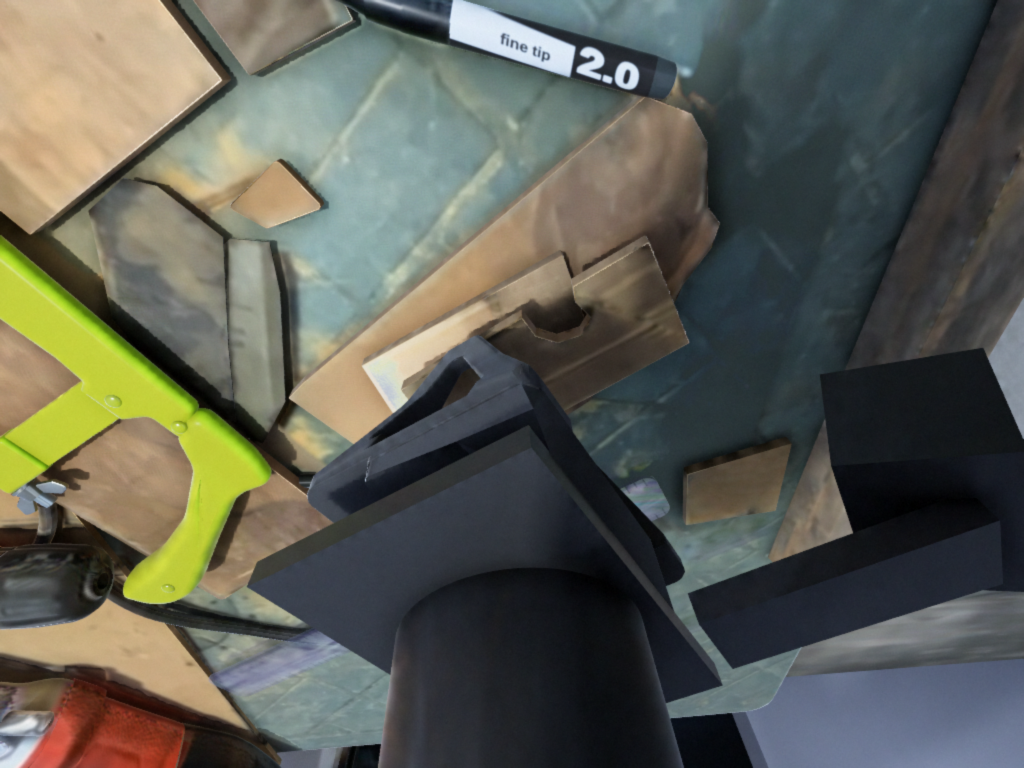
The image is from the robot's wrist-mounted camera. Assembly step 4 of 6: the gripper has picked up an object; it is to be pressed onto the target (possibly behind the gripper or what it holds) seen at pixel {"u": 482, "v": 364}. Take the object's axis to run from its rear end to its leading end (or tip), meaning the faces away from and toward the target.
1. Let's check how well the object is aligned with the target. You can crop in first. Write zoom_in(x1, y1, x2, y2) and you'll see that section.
zoom_in(270, 0, 850, 580)
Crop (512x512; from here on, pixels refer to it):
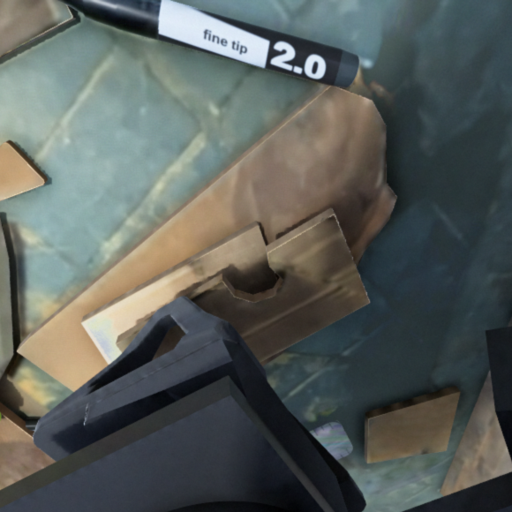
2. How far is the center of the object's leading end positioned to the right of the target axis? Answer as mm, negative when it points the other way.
24.2
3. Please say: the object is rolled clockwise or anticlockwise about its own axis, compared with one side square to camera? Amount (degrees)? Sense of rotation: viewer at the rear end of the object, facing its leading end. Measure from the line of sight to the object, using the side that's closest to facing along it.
anticlockwise, 16.9°
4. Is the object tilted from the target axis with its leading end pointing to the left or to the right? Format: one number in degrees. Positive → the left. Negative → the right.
1.4
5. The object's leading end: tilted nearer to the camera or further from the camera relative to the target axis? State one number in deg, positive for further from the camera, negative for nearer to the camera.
-0.3
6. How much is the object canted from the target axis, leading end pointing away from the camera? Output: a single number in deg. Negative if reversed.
-0.3
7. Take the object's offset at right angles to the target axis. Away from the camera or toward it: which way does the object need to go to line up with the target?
away
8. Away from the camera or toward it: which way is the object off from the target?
toward
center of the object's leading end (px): [239, 316]
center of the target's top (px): [188, 321]
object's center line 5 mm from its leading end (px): [241, 322]
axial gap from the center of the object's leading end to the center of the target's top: 17.2 mm
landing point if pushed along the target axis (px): [235, 298]
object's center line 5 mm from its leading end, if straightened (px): [240, 322]
